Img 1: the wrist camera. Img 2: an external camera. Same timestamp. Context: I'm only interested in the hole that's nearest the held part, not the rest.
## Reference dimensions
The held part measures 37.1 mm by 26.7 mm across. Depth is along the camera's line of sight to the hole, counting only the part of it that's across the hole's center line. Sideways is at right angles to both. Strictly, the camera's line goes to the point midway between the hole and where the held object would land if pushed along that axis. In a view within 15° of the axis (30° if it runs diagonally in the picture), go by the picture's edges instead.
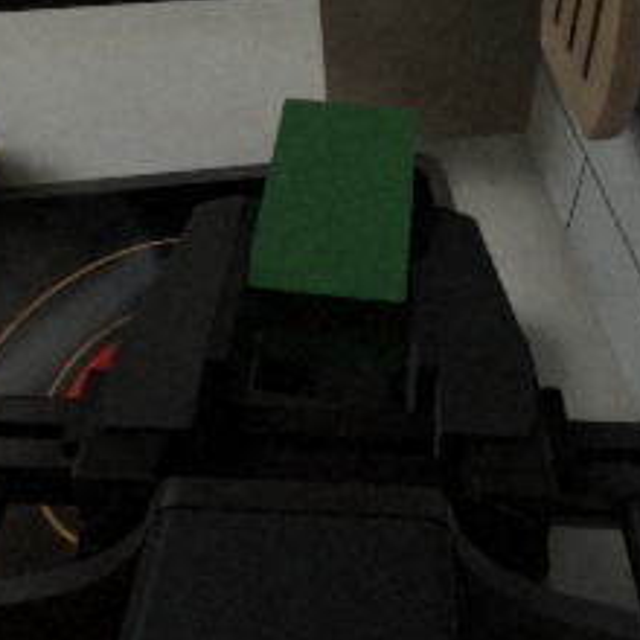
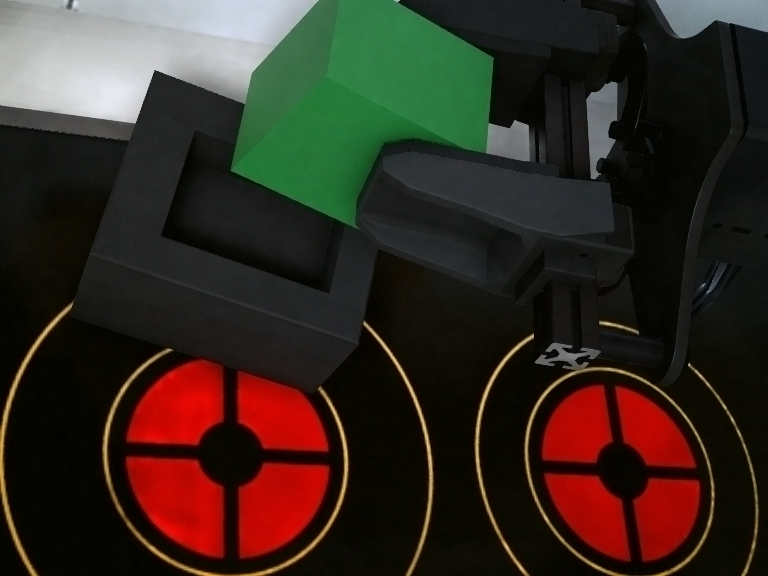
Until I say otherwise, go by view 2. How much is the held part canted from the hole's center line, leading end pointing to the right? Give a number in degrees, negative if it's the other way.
-11.5

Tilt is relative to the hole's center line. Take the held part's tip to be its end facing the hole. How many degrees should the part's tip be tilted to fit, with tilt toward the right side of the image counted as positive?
11.5°

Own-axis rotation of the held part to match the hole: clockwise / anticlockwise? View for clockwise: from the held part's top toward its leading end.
clockwise

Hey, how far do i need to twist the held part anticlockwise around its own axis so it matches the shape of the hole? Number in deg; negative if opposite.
-3.0

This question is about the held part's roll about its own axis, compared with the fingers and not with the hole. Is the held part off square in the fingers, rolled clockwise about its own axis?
yes

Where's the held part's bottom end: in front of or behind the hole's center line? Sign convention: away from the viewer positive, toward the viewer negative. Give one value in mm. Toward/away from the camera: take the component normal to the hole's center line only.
4.5

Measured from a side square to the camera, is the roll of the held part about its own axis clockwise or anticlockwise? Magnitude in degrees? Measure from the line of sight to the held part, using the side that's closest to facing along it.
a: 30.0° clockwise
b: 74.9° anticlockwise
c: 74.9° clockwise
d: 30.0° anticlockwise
d
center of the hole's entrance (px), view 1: (336, 312)
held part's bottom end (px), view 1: (344, 274)
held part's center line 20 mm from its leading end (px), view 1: (341, 234)
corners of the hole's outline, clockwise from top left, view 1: (295, 233), (407, 248), (386, 409), (251, 388)
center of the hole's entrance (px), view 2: (261, 210)
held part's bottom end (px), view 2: (315, 156)
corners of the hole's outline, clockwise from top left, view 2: (195, 129), (353, 188), (329, 293), (160, 235)
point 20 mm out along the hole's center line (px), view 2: (286, 168)
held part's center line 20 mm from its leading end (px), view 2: (364, 112)
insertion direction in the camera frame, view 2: [-0.36, 0.41, 0.84]
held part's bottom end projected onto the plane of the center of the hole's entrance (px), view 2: (284, 206)
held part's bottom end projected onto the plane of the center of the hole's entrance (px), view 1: (346, 333)
